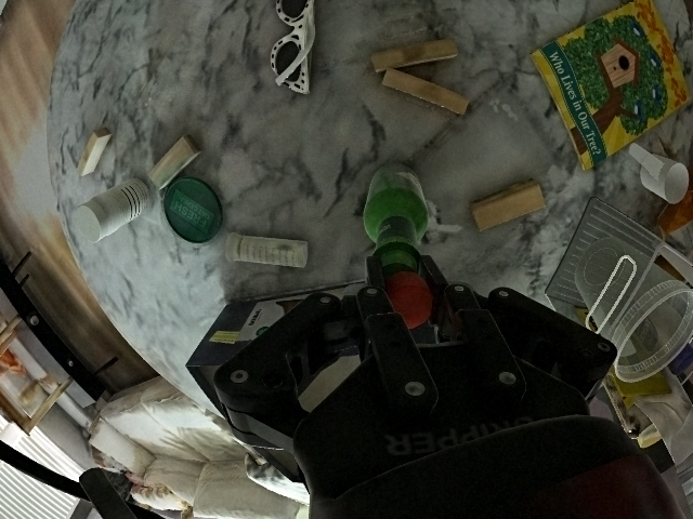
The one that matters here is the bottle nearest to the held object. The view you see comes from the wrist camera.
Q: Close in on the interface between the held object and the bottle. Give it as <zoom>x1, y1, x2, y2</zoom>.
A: <zoom>360, 240, 470, 350</zoom>
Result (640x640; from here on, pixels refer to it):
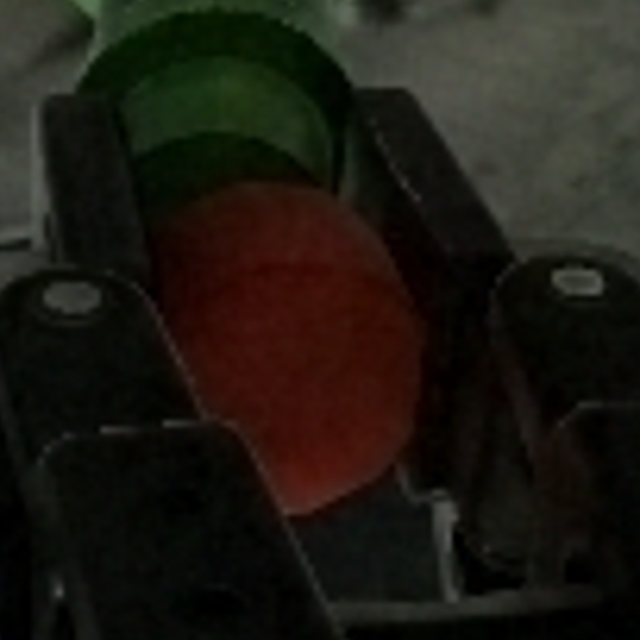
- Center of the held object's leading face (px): (255, 307)
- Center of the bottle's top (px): (214, 238)
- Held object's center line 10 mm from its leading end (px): (277, 367)
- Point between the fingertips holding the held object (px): (218, 181)
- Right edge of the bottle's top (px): (336, 237)
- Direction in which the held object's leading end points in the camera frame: [-0.02, -0.38, 0.92]
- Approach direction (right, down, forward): [0.14, -0.48, 0.87]
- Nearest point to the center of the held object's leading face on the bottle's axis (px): (214, 265)
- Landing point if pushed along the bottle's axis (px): (254, 278)
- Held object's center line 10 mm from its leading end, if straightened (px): (256, 378)

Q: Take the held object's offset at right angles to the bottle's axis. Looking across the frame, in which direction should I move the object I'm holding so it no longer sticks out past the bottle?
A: To the left.

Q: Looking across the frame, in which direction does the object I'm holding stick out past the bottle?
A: To the right.

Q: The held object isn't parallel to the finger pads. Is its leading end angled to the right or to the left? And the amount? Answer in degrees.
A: 0°

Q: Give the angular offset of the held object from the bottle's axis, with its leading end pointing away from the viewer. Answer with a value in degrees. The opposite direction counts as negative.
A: 6

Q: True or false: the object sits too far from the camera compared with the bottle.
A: True

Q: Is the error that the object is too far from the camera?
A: Yes

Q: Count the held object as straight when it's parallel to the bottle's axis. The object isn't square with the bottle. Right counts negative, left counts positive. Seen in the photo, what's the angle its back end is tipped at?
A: -10°

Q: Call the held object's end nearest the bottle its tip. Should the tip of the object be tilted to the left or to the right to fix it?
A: The tip should be tilted to the right.
